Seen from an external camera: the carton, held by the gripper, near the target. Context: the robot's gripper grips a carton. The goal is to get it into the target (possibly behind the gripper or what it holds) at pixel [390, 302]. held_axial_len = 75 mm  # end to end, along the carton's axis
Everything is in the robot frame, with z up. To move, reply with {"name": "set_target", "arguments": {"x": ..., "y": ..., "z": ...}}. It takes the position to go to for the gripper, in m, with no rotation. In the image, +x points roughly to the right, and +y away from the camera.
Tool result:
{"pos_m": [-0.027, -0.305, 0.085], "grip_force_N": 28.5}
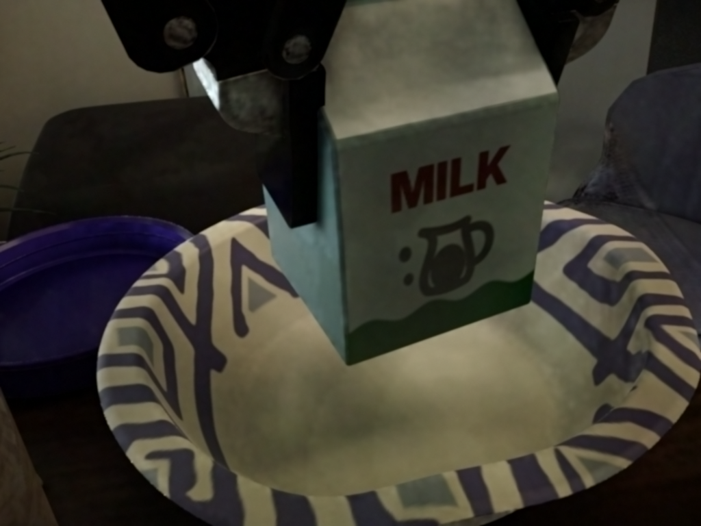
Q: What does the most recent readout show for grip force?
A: 28.5 N
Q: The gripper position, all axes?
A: [-0.027, -0.305, 0.085]
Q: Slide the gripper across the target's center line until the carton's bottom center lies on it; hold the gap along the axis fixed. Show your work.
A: Now at [-0.027, -0.305, 0.085]
Move by [-0.001, -0.002, 0.000]
x: -0.027 - 0.001 = -0.028
y: -0.305 - 0.002 = -0.307
z: 0.085 + 0.000 = 0.085
So: {"name": "set_target", "arguments": {"x": -0.028, "y": -0.307, "z": 0.085}}
